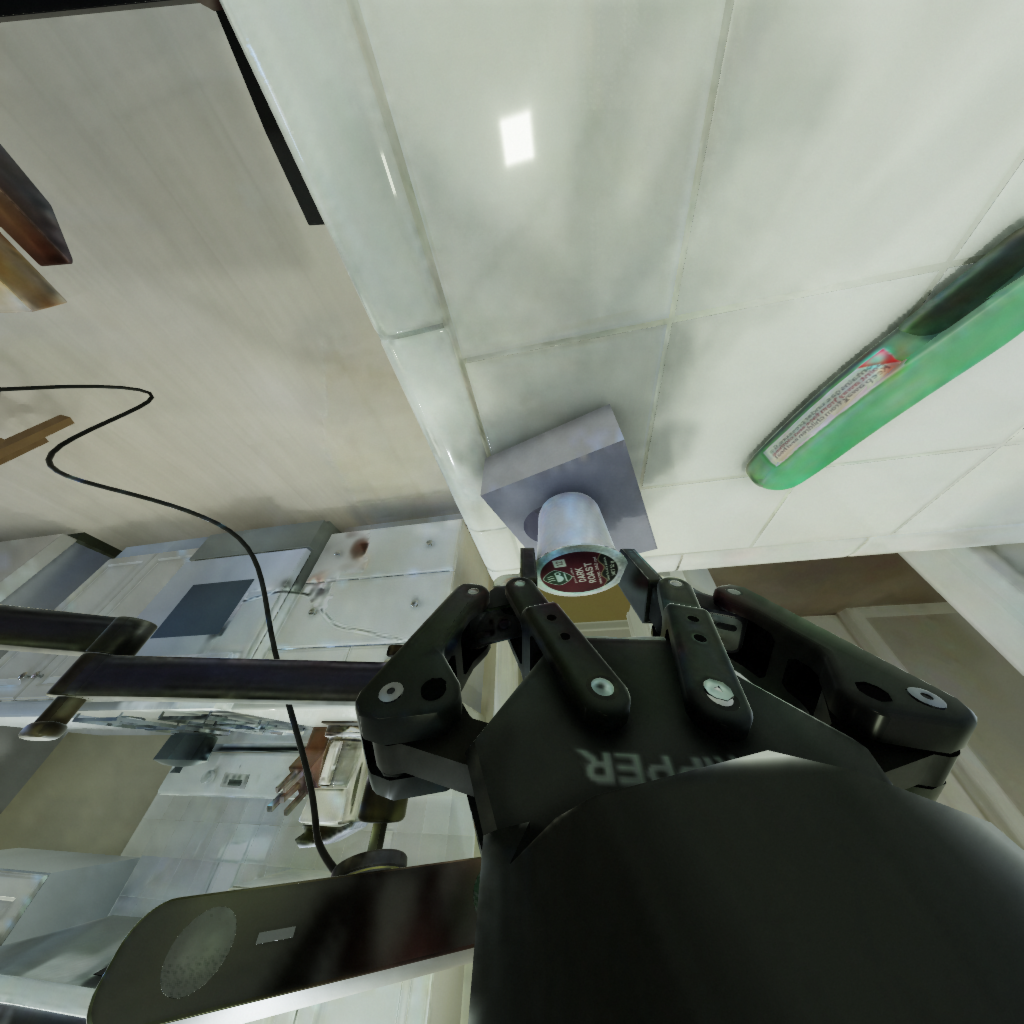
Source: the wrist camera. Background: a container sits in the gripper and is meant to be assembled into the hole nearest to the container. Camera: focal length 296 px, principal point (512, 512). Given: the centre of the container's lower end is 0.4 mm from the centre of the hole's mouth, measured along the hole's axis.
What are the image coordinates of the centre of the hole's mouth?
(555, 525)

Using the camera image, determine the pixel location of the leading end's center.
(567, 510)

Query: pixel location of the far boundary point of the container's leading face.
(569, 528)

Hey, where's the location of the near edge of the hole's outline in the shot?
(552, 504)

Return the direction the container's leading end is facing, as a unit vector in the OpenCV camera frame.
[0.01, -0.73, 0.69]

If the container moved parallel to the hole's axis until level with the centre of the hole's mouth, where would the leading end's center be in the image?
(567, 510)

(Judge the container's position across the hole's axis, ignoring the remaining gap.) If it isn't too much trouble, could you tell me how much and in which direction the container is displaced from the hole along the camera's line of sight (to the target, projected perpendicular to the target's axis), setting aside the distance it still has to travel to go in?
13.8 mm toward the camera

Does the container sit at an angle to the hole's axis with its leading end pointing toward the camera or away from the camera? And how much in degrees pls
1° away

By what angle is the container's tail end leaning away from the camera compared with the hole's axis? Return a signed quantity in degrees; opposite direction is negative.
-1
